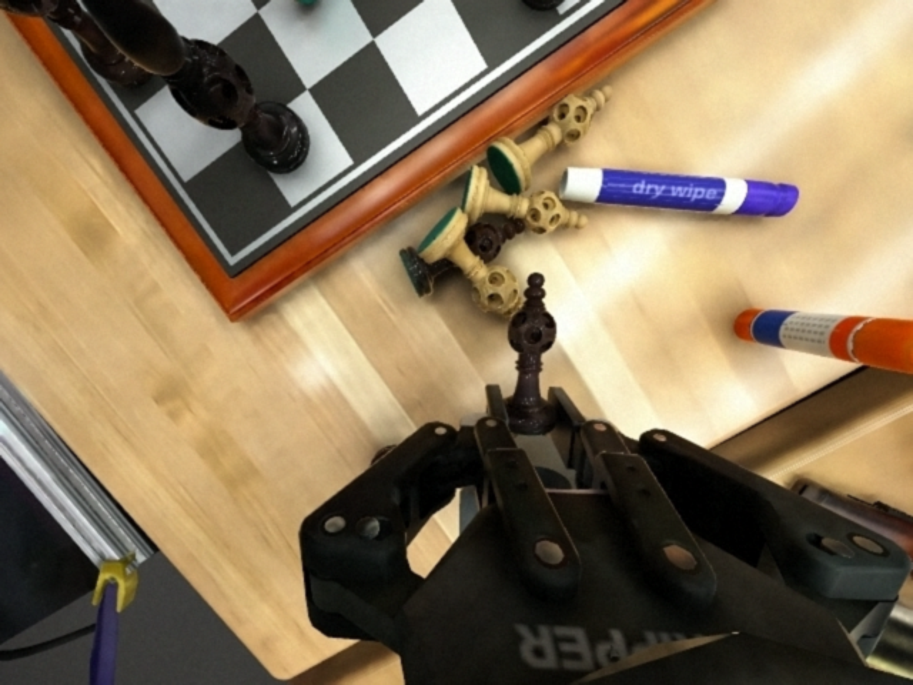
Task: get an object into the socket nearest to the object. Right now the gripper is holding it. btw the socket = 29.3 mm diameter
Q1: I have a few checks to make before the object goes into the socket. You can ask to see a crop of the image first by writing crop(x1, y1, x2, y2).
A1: crop(440, 250, 810, 620)
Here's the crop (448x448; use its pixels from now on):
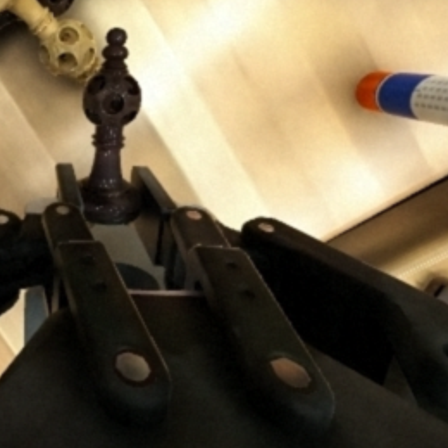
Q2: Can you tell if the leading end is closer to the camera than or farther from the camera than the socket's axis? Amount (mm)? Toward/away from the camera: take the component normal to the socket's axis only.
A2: 6.3 mm farther
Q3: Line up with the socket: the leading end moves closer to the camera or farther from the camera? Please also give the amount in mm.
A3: 6.3 mm closer
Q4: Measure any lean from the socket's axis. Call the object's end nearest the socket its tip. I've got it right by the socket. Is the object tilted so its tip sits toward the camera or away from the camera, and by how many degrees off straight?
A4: Tip away from the camera, 2.5°
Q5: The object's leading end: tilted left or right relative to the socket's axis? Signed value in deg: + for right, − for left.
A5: -0.9
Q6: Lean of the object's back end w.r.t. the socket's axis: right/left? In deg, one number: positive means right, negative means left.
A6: 0.9
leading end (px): (103, 208)
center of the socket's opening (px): (119, 282)
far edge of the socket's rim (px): (119, 262)
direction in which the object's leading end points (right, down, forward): [-0.01, 0.98, 0.21]
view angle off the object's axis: 64.9°
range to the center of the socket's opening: 17.1 cm
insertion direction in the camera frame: [0.00, 0.99, 0.17]
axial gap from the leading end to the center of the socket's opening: 26.5 mm
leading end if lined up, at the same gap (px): (122, 217)
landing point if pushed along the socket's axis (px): (101, 271)
